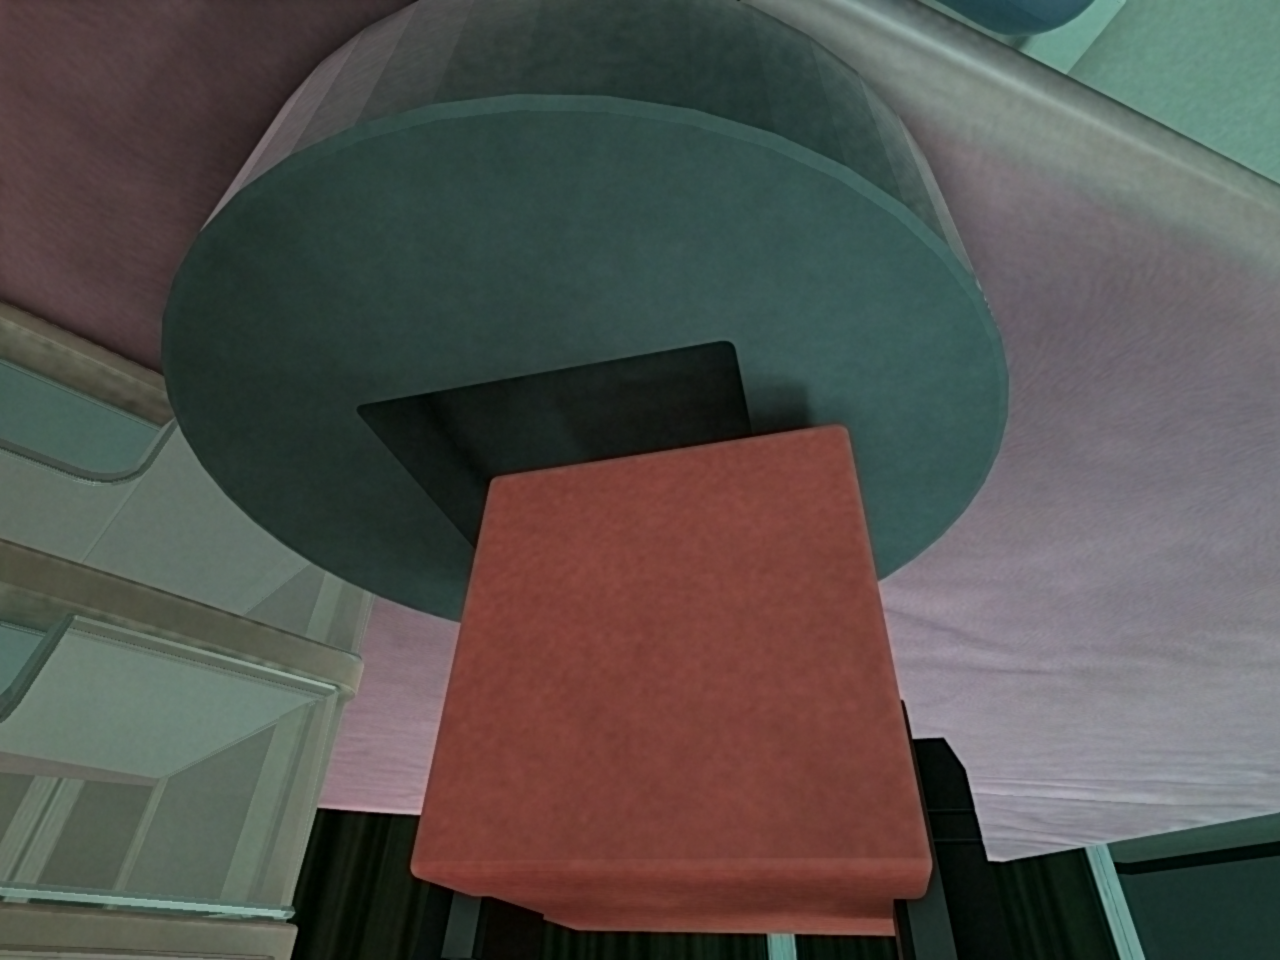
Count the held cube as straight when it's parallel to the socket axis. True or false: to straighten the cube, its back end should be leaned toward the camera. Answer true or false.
false
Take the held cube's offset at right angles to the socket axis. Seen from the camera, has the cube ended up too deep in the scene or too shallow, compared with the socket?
Too deep
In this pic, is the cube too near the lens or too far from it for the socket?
Too far
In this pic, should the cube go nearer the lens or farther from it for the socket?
Nearer
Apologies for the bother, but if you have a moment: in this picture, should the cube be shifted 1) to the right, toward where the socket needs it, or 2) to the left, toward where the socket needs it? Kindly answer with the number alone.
2
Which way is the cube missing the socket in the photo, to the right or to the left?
It's missing it to the right.
